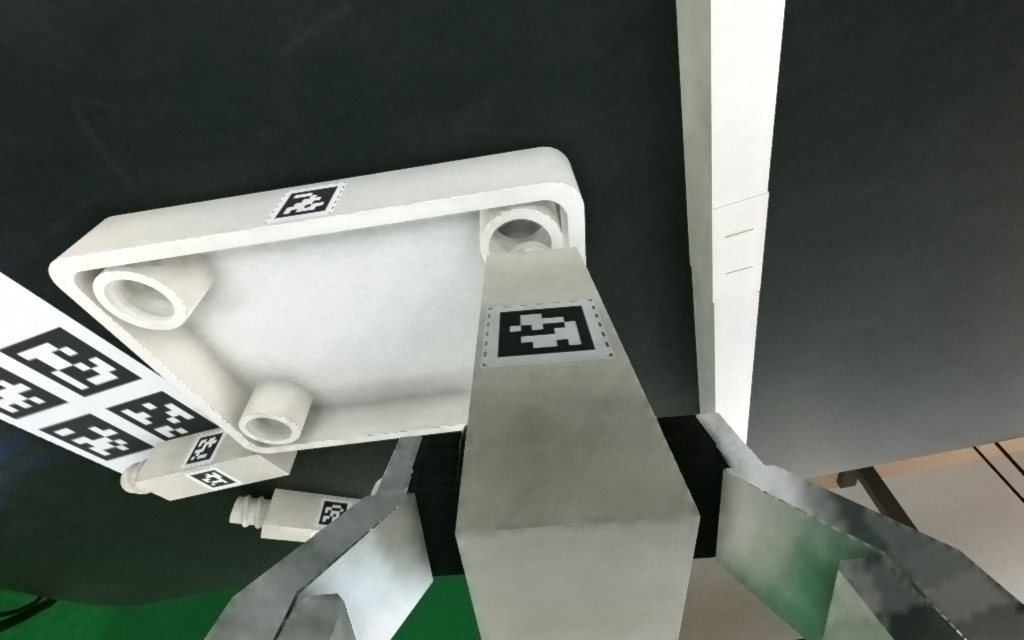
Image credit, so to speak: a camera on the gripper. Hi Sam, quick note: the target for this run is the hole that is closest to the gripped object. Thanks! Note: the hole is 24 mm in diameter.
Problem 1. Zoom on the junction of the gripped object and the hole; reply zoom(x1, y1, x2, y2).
zoom(330, 140, 680, 490)
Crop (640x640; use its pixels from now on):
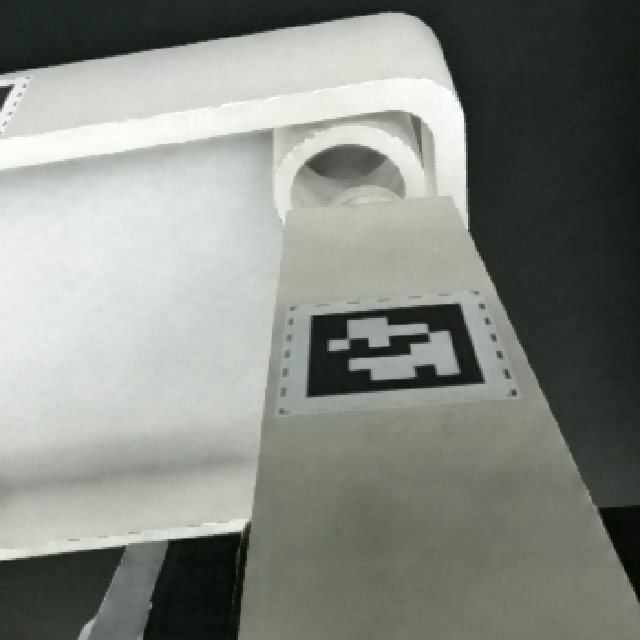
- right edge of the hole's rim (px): [404, 187]
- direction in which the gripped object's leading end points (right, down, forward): [-0.01, -0.48, 0.88]

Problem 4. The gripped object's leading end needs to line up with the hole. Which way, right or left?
left
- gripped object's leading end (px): [366, 228]

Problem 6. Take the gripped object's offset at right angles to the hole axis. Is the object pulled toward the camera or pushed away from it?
pushed

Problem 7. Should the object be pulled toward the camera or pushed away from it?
pulled

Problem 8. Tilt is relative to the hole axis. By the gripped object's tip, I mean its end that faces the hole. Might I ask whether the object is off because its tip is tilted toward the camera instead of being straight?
No

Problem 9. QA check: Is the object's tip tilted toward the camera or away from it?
The tip is tilted 15.4° away from the camera.

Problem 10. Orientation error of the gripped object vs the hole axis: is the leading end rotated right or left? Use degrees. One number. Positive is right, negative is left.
0.0
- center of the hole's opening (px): [347, 195]
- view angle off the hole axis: 34.3°
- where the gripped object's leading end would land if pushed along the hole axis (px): [366, 221]
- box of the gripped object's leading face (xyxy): [320, 183, 413, 270]
